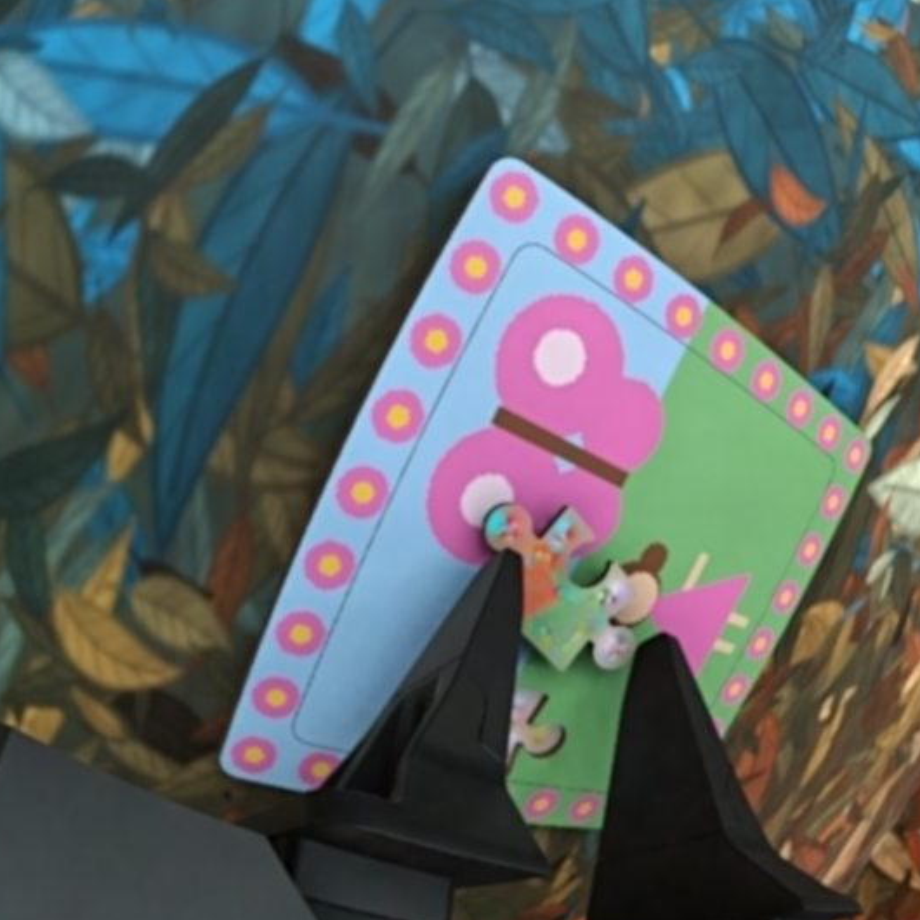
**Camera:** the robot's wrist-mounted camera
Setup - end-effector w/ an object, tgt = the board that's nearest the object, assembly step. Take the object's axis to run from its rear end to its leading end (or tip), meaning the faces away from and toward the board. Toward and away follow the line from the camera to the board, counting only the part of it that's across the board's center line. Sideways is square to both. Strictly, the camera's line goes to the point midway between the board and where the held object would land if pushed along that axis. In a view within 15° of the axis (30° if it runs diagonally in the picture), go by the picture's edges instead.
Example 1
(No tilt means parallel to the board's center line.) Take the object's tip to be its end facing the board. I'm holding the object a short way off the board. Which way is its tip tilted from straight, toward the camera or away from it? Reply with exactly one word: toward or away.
away
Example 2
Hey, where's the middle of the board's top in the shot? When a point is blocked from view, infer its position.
(607, 588)
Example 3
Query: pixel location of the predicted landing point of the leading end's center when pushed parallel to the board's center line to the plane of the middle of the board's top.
(553, 582)
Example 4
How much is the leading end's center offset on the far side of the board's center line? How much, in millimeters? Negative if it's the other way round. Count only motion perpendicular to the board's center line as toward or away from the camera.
-14.3
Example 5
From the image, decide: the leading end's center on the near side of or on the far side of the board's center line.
near side
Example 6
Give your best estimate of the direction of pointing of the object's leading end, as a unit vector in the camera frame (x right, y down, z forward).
[-0.40, -0.21, 0.89]
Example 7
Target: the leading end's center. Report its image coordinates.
(561, 589)
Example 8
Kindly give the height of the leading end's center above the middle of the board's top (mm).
4.5 mm
